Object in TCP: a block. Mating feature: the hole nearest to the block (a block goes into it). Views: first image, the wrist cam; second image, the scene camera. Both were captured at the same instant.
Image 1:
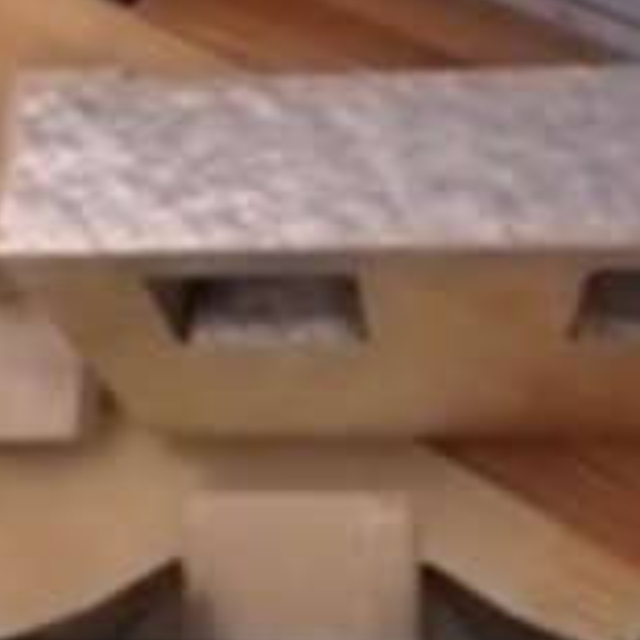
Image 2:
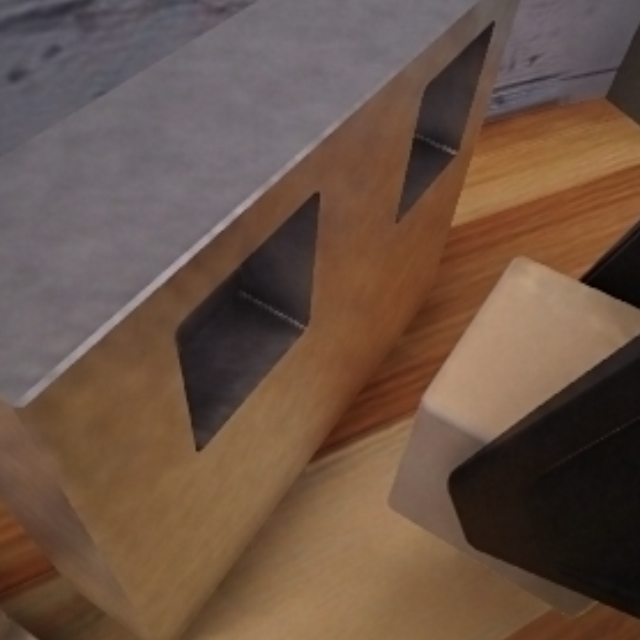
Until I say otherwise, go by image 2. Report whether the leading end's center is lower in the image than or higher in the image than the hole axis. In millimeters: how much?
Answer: 6.2 mm higher

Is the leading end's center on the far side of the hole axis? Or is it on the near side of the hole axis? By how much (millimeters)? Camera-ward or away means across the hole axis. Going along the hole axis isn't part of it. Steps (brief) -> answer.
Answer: Image 2: leading end at [447, 383], hole at [256, 327]
Image 1: leading end at [310, 510], hole at [261, 312]
Let g be the gap along the axis, d the offset away from image 2's camera, and s the offset downward in image 2
s ≈ -6.2 mm
In image 2 it looks 27.6 mm out along the axis: 0.93 g + 0.37 d + 0.01 s = 27.6
In image 1 it looks 8.0 mm across the axis (right is positive): 0.68 d - 0.73 s = 8.0
Solving: g = 27.7 mm, d = 5.1 mm
=> 5.1 mm to the far side

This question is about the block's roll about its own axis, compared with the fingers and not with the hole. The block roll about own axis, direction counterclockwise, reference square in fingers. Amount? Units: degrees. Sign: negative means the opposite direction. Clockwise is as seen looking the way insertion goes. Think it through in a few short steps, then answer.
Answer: Across its leading end, its midline runs from [397, 460] to [488, 318]
Square in the fingers, that would run from [399, 455] to [486, 324]
So it's rolled about 5° counterclockwise
=> 5

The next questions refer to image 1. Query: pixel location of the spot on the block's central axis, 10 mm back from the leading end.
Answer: [308, 592]

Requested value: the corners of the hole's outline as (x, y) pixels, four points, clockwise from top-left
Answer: [139, 277], [357, 273], [368, 342], [180, 345]

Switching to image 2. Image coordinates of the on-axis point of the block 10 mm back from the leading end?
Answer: [510, 417]

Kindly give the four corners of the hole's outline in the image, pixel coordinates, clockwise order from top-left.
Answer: [173, 328], [321, 186], [309, 326], [197, 456]

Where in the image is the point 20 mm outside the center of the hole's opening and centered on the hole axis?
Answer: [373, 392]

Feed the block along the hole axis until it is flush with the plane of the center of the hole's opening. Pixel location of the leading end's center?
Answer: [287, 296]

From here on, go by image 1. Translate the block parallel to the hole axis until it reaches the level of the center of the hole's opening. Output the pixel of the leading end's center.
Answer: [313, 312]
